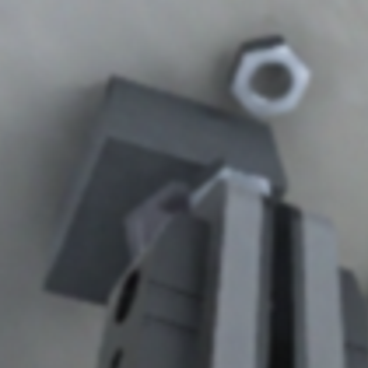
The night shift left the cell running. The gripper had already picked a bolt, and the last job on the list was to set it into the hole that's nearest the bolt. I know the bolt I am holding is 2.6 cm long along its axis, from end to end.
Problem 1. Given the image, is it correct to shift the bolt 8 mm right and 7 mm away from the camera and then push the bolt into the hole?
Not yet. That move goes the wrong way. Move the bolt 8 mm left and 7 mm away from the camera. Then slide it straight in.
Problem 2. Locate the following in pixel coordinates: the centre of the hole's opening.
(181, 233)
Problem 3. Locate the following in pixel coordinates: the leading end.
(227, 192)
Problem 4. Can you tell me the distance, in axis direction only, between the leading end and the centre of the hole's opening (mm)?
2 mm
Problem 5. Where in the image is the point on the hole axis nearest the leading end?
(182, 240)
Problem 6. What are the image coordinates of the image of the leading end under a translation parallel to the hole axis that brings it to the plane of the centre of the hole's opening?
(226, 186)
